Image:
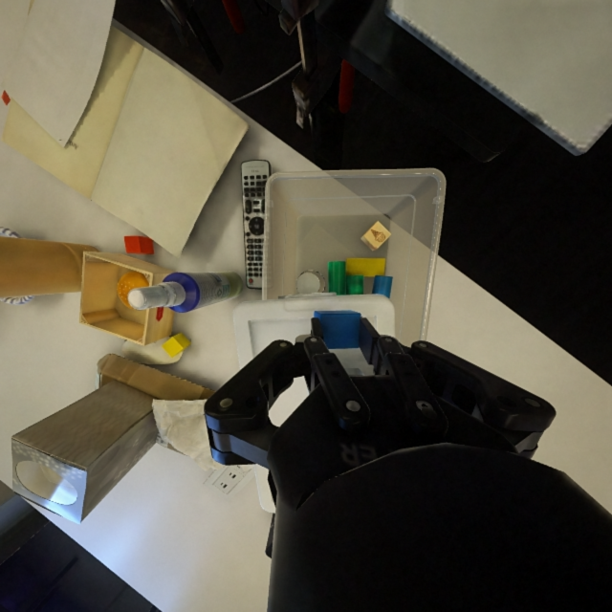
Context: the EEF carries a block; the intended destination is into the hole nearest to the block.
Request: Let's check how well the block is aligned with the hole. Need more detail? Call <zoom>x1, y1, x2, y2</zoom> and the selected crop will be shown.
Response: <zoom>300, 290, 400, 390</zoom>
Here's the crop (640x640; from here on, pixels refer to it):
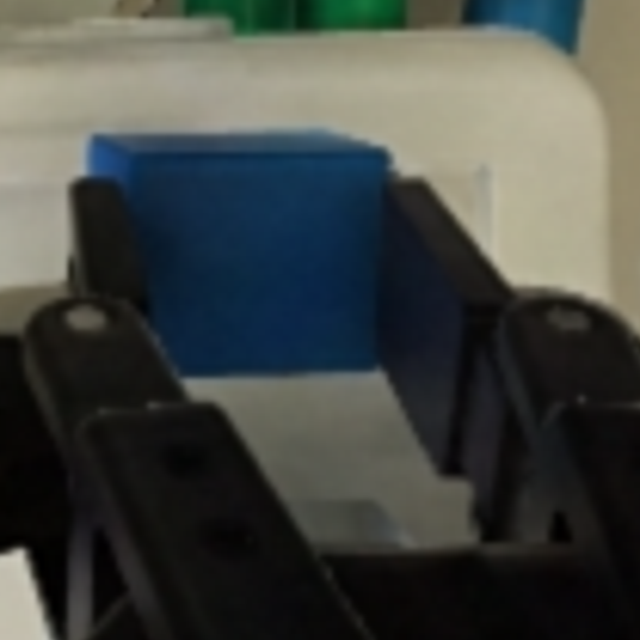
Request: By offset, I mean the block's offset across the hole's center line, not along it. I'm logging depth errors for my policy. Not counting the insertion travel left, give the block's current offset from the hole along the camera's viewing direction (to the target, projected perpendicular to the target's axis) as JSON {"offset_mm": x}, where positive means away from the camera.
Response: {"offset_mm": 5.2}
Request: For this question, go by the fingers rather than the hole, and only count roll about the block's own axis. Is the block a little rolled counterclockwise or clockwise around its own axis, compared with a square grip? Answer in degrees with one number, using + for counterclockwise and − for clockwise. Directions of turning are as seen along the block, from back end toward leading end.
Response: 7
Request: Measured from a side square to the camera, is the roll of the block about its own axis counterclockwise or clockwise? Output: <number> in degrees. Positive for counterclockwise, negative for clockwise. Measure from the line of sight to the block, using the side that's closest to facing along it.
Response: 18
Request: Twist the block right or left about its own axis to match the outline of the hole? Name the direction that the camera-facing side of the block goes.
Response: left
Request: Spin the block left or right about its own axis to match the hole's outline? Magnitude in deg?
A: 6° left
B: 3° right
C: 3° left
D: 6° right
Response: A
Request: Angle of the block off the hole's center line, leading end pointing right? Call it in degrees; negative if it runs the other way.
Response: 0
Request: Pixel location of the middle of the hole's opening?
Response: (270, 532)
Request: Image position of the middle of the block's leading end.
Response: (227, 358)
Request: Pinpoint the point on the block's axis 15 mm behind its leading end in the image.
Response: (232, 249)
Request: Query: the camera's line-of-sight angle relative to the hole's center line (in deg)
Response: 62
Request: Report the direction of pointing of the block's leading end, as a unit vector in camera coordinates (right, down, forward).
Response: [-0.02, 0.99, 0.14]
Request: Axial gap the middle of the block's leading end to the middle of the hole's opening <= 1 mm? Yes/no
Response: no
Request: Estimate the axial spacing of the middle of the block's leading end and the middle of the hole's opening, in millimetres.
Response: 21.9
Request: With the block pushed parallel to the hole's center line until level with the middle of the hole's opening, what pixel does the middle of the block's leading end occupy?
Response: (221, 509)
